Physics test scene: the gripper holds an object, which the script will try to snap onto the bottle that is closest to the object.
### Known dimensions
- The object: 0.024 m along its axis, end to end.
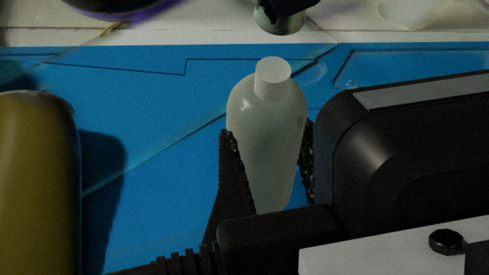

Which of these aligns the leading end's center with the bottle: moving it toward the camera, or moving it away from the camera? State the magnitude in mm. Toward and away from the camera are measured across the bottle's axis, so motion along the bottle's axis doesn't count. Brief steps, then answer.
Leading end at [279, 18], bottle at [273, 69]
Gap along the axis ≈ 15.2 mm
Pushed straight on, it lands at [274, 55]
Its miss has a component of 14.2 px away from the camera
Scale that way ≈ 2.42 px/mm
Offset = 14.2 / 2.42 = 5.9 mm
=> toward, 5.9 mm
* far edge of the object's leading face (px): [281, 1]
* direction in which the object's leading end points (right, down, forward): [-0.08, 0.61, 0.79]
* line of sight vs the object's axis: 50°
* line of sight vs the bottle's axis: 42°
